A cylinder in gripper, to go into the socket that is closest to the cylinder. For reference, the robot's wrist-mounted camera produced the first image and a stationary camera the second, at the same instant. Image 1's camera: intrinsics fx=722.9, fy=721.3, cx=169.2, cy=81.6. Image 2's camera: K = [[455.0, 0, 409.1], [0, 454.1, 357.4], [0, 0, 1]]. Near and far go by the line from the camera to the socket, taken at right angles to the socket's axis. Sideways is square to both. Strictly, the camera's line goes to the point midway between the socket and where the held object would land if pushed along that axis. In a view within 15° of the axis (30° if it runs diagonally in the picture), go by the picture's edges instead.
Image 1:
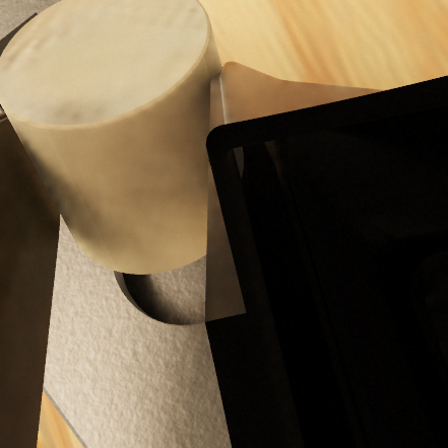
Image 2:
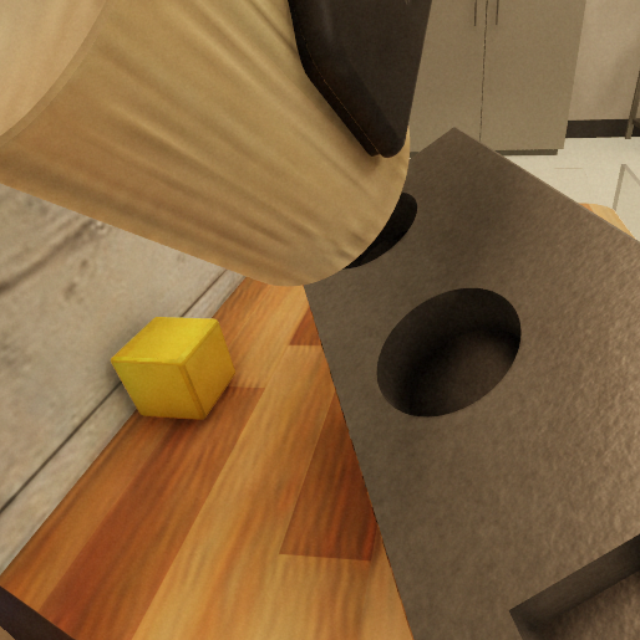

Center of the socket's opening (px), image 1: (182, 249)
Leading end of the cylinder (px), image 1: (158, 195)
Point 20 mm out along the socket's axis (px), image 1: (173, 234)
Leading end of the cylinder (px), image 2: (305, 173)
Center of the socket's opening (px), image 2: (444, 347)
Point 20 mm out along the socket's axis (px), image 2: (390, 272)
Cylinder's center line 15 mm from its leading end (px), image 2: (201, 92)
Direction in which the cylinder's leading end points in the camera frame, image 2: [0.41, 0.11, 0.91]
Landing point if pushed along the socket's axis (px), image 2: (443, 359)
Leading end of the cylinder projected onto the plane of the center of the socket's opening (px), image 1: (178, 235)

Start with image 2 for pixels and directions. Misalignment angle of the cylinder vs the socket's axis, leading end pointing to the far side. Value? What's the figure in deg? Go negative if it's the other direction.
+27

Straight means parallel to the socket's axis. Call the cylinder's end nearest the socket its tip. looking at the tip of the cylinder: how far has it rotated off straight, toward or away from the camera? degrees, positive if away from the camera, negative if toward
+27°

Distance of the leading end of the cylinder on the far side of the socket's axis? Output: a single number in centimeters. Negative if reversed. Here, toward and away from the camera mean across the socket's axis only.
-0.25

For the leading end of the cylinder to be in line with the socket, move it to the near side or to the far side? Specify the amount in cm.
Far side, 0.25 cm

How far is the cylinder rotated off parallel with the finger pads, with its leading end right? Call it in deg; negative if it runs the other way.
0
